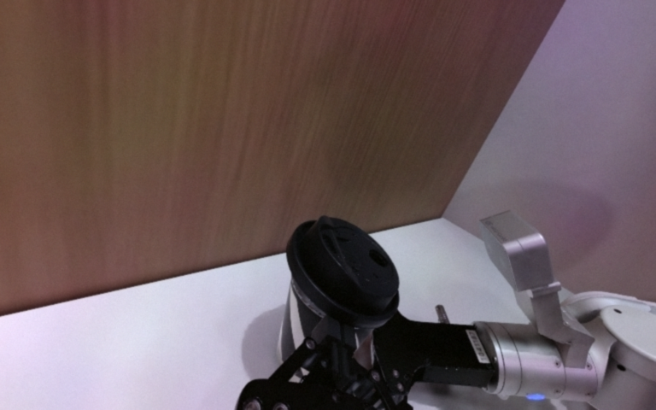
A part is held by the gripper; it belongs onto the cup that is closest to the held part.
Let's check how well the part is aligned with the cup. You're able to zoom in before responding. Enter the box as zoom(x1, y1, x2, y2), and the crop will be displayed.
zoom(230, 130, 510, 410)
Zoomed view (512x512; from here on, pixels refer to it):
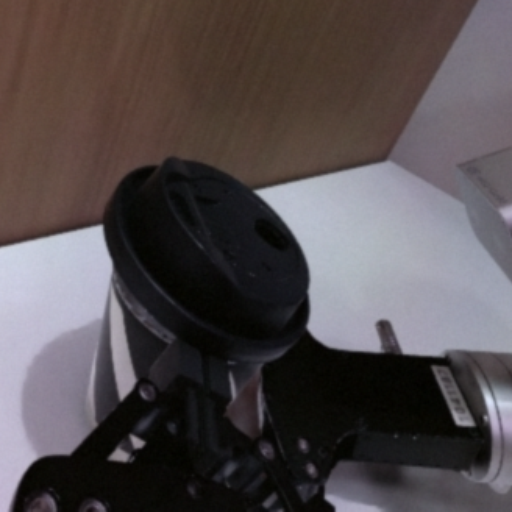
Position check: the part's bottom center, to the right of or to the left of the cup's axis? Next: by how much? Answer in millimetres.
Left, 3.8 mm
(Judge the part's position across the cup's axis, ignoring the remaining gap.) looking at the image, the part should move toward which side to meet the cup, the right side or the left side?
the right side
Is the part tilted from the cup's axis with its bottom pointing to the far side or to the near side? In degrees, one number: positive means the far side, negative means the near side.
+1
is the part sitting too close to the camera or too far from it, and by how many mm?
too close to the camera, 23.2 mm
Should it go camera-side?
No.
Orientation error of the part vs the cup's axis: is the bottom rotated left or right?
Left
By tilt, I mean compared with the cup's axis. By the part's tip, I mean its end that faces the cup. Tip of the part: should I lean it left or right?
Right.
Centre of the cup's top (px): (204, 279)
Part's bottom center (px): (204, 256)
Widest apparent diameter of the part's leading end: 234 px
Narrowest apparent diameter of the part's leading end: 131 px
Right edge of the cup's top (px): (292, 324)
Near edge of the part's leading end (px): (168, 331)
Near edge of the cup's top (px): (174, 344)
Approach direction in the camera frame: [-0.33, 0.87, 0.37]
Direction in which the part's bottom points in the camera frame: [-0.51, 0.76, 0.40]
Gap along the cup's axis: 26.5 mm
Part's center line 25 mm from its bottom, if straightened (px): (227, 205)
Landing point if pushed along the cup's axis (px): (182, 305)
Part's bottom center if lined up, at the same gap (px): (225, 234)
